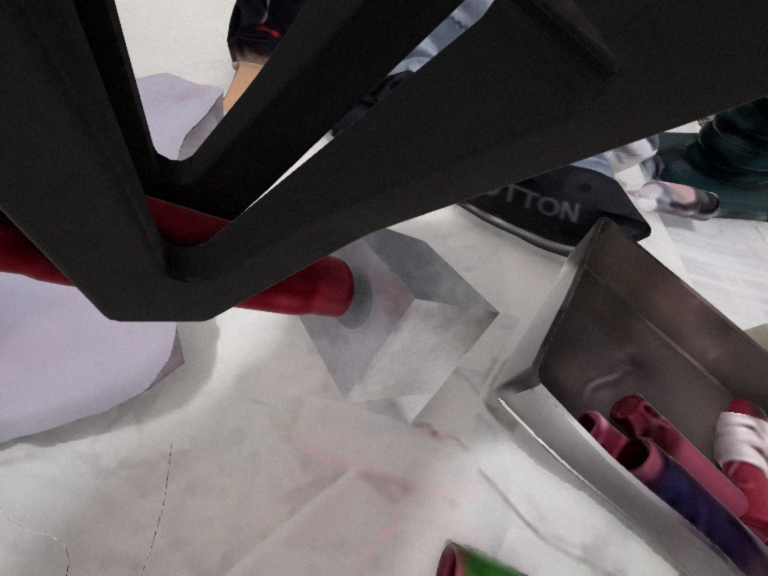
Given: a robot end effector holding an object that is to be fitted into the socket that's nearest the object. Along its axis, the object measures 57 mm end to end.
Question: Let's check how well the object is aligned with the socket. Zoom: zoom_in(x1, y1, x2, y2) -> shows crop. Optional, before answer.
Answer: zoom_in(220, 200, 400, 380)
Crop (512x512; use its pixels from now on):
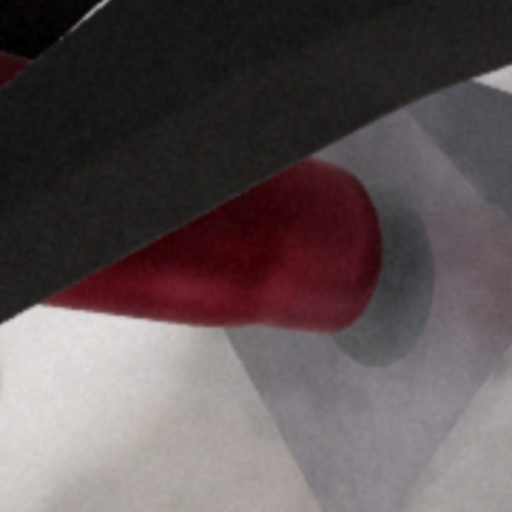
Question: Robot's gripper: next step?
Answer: Swing the object's rear end 2° toward the bottom of the picture and 4° further from the camera, pivoting on its leading end. Shift the object 1.3 mm toward the bottom of the picture and 1.6 mm further from the camera. Then guide it straight in.
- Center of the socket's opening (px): [369, 271]
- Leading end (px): [324, 247]
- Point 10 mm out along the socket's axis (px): [270, 256]
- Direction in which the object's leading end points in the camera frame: [0.65, 0.16, 0.74]
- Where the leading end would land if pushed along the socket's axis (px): [384, 257]
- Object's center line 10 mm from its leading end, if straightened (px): [214, 229]
